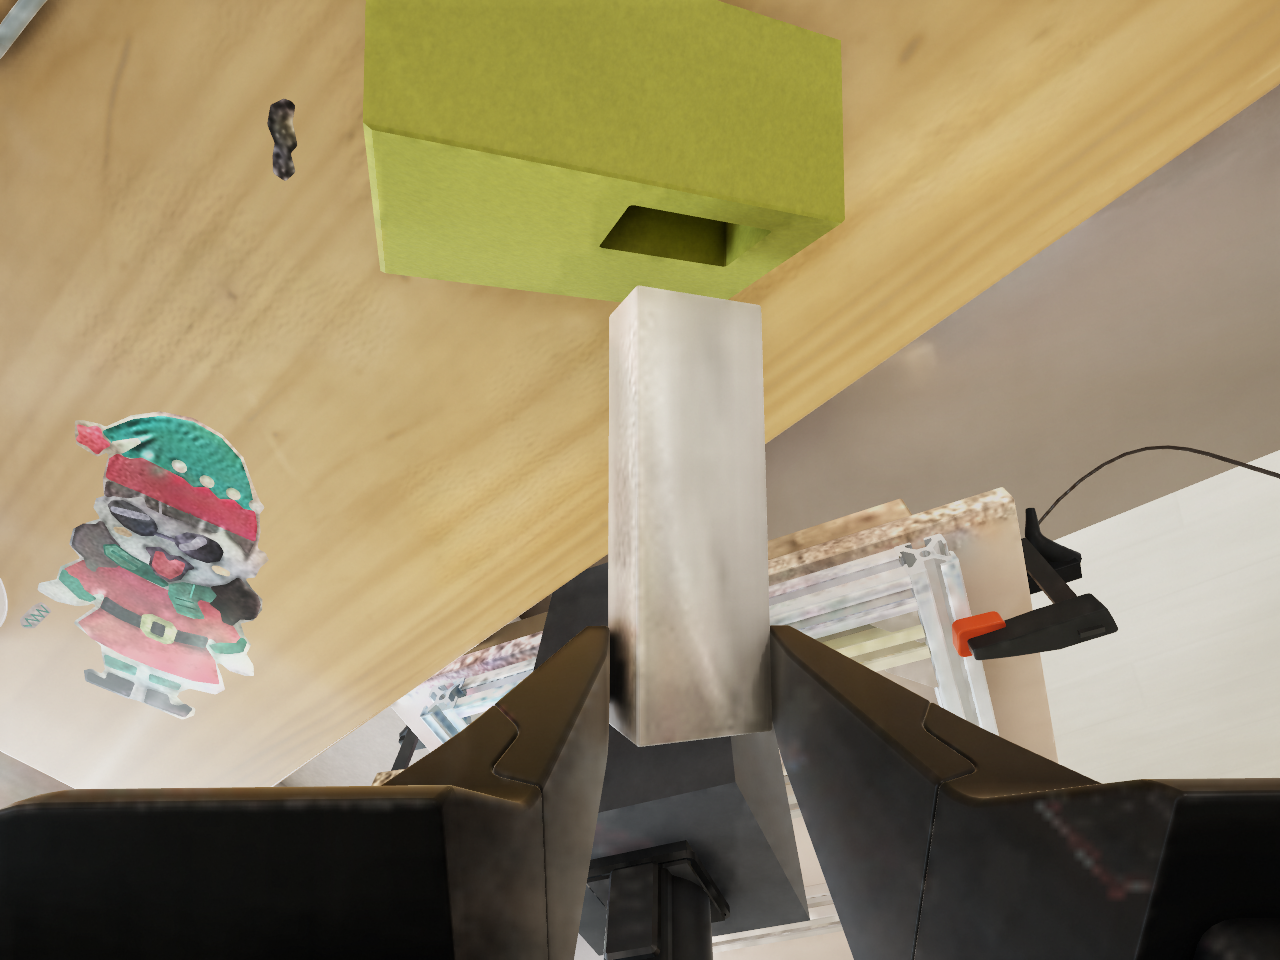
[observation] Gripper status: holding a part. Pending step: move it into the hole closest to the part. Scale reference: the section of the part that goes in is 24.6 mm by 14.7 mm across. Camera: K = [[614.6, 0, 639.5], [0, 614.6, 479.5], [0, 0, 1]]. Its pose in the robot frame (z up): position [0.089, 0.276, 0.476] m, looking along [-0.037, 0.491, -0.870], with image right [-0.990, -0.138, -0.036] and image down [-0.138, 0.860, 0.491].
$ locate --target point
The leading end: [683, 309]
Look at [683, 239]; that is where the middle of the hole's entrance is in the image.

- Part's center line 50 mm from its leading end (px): [686, 582]
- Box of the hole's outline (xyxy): [598, 204, 773, 267]
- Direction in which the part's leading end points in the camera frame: [0.00, -0.99, 0.12]
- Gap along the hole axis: 0.0122 m
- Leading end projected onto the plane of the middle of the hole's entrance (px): [683, 245]
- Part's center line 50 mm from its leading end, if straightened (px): [685, 581]
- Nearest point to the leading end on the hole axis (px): [683, 304]
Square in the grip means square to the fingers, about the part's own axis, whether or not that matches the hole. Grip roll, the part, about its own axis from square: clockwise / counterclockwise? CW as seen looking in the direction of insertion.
Clockwise
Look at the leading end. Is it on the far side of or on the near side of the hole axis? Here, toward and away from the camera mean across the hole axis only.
Far side
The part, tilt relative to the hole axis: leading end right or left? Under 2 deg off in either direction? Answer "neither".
neither
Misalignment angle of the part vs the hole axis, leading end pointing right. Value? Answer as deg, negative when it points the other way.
0
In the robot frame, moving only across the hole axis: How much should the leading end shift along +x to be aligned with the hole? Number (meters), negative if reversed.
0.0003
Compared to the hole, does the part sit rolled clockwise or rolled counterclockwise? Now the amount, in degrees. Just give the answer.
0 deg
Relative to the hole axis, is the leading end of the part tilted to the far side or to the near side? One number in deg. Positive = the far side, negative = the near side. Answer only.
4
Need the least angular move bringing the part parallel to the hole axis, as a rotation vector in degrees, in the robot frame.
[-4, -1, 0]
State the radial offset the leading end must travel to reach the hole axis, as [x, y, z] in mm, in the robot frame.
[0.3, -1.4, 2.2]
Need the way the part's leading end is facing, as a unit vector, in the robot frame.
[0.13, -0.80, -0.59]
